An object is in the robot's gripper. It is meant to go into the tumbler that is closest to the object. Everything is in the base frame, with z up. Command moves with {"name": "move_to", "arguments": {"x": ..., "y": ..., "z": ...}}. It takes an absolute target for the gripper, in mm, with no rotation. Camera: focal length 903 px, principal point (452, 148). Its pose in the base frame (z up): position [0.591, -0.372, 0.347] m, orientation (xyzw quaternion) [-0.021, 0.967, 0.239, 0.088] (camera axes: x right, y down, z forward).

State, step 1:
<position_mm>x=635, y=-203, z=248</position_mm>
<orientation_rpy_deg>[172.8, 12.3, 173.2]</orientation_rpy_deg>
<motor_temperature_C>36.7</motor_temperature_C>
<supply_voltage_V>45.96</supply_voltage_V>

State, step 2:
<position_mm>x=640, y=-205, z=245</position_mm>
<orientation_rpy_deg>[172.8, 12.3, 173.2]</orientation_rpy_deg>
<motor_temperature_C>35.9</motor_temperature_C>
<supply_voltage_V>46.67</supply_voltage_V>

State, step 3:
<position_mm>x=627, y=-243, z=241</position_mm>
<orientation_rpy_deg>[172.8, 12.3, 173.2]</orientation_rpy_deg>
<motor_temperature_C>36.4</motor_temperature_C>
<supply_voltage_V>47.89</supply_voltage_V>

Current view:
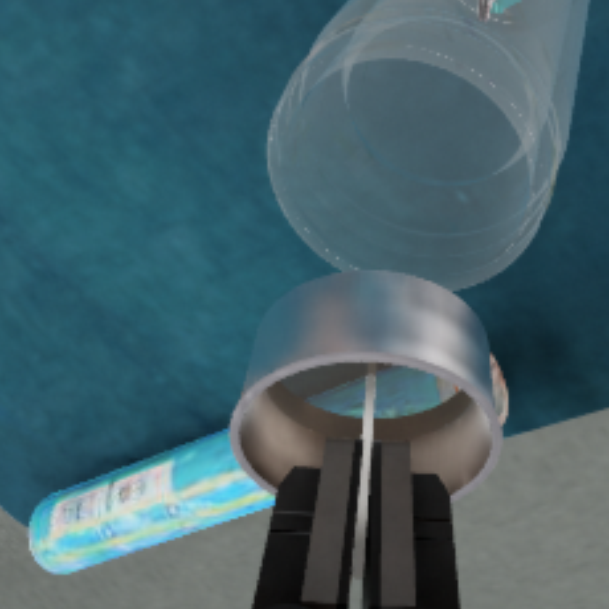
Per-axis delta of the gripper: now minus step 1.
x=-8, y=-40, z=-7

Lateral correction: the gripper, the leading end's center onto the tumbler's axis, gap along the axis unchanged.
{"name": "move_to", "arguments": {"x": 625, "y": -271, "z": 241}}

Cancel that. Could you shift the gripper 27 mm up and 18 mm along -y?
{"name": "move_to", "arguments": {"x": 627, "y": -261, "z": 268}}
